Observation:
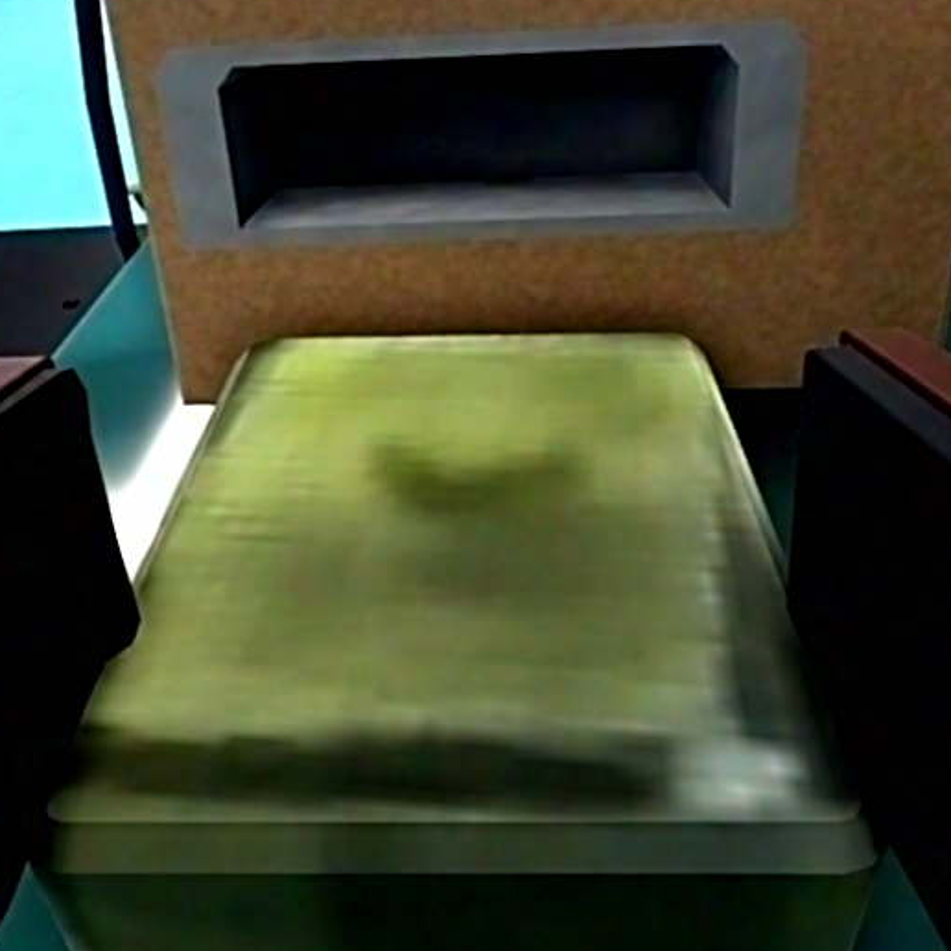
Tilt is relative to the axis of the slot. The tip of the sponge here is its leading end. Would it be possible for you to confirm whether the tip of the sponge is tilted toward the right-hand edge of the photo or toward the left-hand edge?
It is tilted toward the left-hand edge.

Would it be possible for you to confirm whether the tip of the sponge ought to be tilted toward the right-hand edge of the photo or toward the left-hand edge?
It ought to be tilted toward the right-hand edge.

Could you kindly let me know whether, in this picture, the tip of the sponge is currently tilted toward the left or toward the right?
The tip is tilted toward the left.

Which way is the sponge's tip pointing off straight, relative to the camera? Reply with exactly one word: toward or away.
toward

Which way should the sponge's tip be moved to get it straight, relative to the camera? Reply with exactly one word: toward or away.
away

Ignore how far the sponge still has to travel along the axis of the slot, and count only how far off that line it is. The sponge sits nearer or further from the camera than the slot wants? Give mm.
Further, 30.3 mm.

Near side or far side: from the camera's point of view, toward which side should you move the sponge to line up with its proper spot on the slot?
Near side

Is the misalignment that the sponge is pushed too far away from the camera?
Yes
